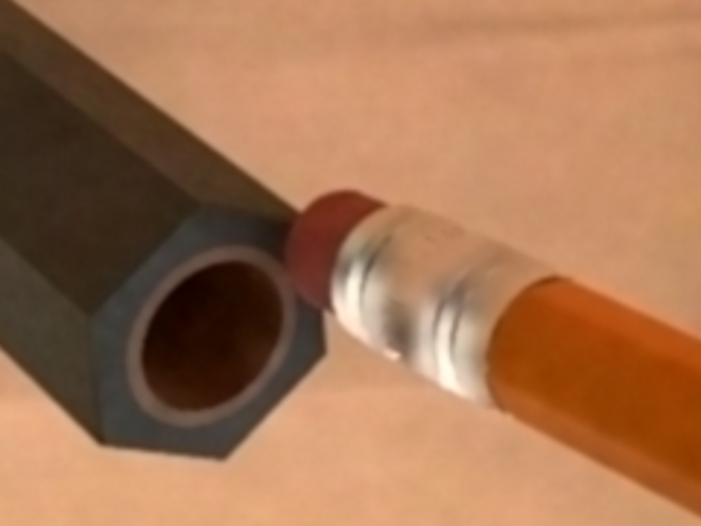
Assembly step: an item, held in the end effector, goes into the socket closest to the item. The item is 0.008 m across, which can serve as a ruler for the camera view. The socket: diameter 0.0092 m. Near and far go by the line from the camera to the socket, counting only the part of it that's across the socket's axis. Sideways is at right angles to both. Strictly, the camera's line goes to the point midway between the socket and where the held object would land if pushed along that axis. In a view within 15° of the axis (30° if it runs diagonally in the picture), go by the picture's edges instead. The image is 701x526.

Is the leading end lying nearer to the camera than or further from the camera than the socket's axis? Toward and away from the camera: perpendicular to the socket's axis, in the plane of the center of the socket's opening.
further

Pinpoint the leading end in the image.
(327, 242)

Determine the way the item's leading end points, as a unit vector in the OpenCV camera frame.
[-0.62, -0.20, 0.76]

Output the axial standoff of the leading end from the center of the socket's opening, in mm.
1.6

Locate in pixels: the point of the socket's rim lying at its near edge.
(163, 298)

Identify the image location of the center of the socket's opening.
(213, 336)

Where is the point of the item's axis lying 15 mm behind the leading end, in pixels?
(500, 327)

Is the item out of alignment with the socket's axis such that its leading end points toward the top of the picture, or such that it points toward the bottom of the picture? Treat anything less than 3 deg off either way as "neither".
down

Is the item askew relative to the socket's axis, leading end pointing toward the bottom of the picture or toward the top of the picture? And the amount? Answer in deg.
7 deg down

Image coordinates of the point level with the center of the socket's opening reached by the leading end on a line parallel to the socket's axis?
(312, 231)

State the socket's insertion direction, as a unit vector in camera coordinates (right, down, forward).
[-0.57, -0.31, 0.76]

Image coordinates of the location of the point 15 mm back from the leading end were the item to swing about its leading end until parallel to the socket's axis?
(486, 361)

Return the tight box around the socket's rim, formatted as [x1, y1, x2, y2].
[140, 260, 283, 411]
